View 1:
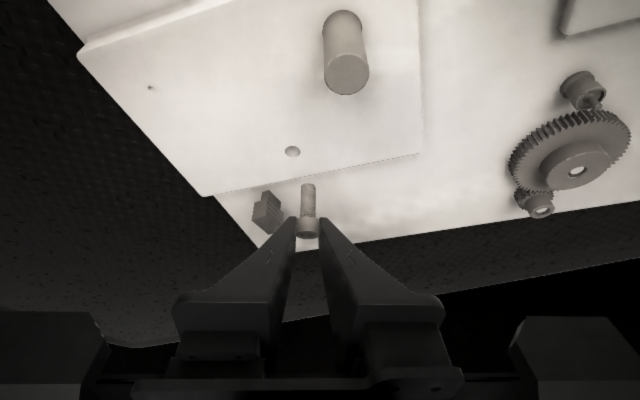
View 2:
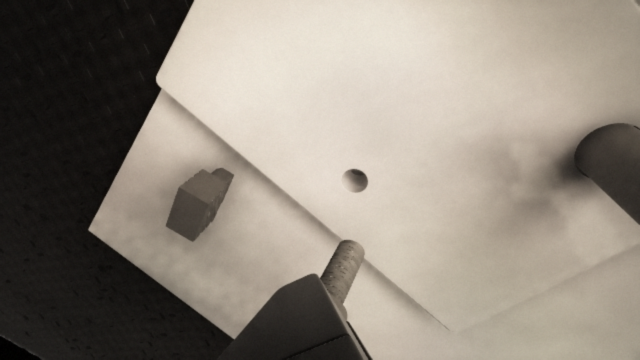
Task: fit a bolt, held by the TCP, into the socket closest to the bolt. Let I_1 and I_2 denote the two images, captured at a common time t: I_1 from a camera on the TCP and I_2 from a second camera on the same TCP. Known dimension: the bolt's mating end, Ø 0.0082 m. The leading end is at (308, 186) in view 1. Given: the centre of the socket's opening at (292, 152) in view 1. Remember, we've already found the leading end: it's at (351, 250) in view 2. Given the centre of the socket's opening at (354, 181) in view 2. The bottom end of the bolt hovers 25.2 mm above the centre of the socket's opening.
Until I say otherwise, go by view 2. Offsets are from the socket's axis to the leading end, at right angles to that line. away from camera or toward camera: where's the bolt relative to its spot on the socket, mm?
away from camera, 8.8 mm
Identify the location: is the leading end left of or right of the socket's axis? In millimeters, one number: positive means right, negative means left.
4.9
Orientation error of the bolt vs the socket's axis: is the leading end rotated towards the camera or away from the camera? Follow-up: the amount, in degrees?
Towards, 9 degrees
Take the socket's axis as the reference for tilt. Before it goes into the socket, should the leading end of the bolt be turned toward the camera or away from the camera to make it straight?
away
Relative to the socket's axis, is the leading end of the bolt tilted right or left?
Right
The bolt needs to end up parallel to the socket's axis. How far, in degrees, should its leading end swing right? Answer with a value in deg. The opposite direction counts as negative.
-9
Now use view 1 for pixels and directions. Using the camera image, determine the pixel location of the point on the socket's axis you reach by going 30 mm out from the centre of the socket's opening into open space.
(289, 190)
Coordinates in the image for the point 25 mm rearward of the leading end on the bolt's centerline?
(307, 229)
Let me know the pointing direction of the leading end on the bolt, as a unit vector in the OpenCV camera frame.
[0.00, -0.90, 0.44]
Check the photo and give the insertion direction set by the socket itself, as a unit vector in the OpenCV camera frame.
[0.00, -0.77, 0.63]
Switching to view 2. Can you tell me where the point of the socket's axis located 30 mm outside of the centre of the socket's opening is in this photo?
(338, 231)
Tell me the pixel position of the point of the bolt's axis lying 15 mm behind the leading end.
(331, 289)
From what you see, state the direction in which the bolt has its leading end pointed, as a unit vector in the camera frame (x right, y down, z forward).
[0.41, -0.52, 0.75]
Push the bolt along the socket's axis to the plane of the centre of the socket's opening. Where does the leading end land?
(362, 206)
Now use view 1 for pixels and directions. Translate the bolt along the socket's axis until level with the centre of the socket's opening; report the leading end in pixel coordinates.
(309, 155)
